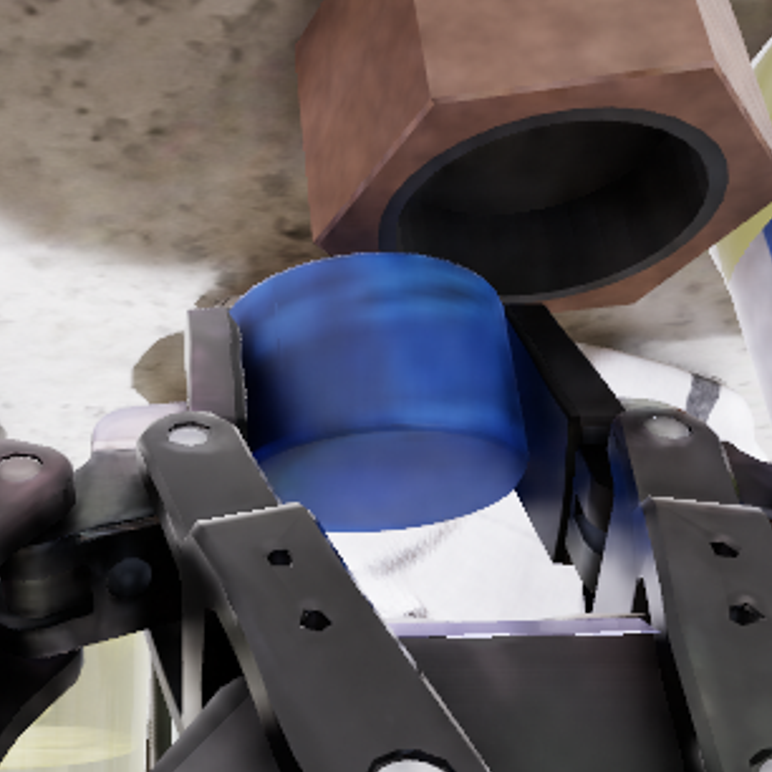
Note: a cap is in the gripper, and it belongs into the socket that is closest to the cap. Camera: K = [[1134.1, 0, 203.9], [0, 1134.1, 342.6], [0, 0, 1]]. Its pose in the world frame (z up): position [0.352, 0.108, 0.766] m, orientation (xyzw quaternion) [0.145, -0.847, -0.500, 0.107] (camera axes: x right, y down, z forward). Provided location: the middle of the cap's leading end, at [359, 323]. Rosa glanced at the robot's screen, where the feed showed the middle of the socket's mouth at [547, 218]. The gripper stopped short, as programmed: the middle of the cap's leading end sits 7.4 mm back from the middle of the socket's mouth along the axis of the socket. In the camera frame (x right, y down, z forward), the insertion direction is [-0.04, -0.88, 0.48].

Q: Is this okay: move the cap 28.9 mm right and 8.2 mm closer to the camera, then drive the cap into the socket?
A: Yes. It's already straight, so go ahead.

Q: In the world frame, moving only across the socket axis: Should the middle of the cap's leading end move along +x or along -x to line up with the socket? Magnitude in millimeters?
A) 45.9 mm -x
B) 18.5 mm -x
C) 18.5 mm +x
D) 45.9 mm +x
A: B

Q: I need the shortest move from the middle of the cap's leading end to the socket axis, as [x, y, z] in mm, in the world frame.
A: [-18.5, -23.7, 0.0]

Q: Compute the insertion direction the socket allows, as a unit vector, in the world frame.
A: [0.00, 0.00, -1.00]

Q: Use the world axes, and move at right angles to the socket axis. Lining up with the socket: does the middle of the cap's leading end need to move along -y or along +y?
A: -y

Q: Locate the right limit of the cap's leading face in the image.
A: [502, 302]

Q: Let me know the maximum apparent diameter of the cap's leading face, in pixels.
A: 281 px

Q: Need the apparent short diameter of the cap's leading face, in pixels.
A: 133 px

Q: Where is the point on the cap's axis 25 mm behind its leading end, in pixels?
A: [375, 479]

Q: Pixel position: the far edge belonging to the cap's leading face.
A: [378, 381]

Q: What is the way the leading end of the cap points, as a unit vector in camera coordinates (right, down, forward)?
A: [-0.02, -0.88, 0.47]

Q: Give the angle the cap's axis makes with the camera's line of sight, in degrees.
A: 61°

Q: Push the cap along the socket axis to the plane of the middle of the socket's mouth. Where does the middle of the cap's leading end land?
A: [355, 281]

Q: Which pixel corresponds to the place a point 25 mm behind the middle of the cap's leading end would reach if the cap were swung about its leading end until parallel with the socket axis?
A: [377, 478]
